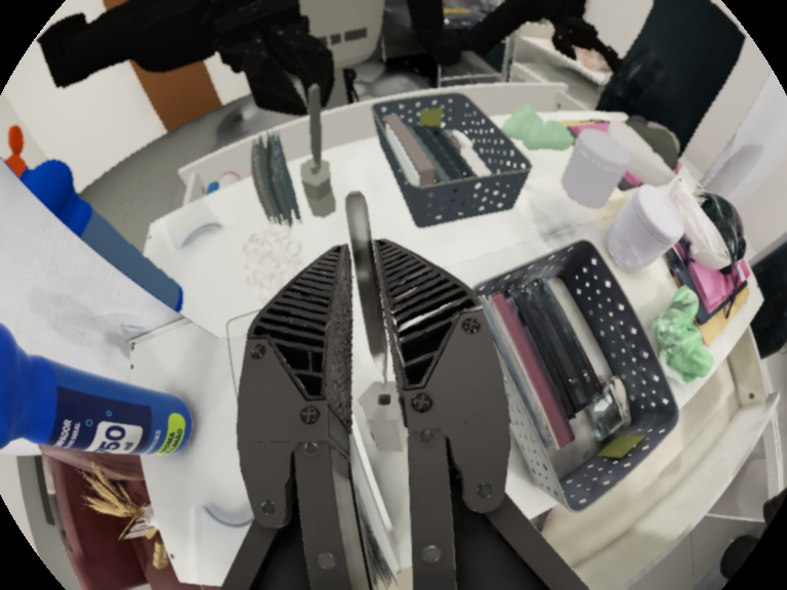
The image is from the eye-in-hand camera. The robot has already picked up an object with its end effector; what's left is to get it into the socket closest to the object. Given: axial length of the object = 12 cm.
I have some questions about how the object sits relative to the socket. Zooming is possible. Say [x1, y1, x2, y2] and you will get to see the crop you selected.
[340, 330, 450, 440]
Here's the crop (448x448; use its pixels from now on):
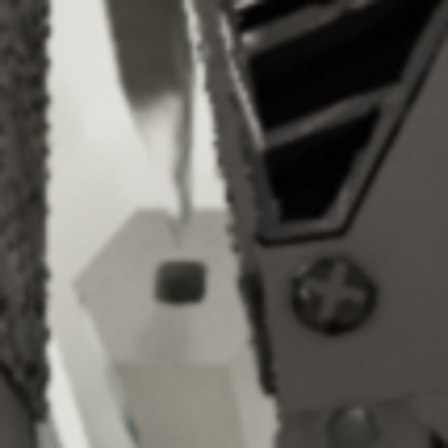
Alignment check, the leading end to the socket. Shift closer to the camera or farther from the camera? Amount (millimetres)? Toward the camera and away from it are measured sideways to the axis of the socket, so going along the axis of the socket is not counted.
2 mm closer
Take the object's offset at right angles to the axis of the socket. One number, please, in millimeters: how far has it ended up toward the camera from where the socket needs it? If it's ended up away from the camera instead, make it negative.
-2 mm
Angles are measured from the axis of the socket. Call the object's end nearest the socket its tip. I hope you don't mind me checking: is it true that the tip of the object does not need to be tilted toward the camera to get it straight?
No
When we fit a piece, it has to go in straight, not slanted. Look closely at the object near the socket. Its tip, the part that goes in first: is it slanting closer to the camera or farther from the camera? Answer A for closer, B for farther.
B
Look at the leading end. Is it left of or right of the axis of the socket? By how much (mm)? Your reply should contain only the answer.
2 mm right
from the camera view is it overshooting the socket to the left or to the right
to the right
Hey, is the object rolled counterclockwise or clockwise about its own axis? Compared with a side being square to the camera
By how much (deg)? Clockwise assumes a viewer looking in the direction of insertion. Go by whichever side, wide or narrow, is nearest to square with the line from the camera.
Unclear from this view: somewhere between 46° clockwise and 17° clockwise. I'd look again from closer, or from another side.
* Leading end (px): [184, 233]
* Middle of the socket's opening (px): [180, 282]
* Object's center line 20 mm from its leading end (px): [170, 152]
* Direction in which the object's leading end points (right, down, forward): [0.08, 0.79, 0.61]
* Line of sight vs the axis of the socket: 35°
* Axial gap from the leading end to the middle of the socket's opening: 9 mm
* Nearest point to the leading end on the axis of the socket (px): [172, 248]
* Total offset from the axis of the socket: 3 mm
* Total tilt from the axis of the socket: 2°
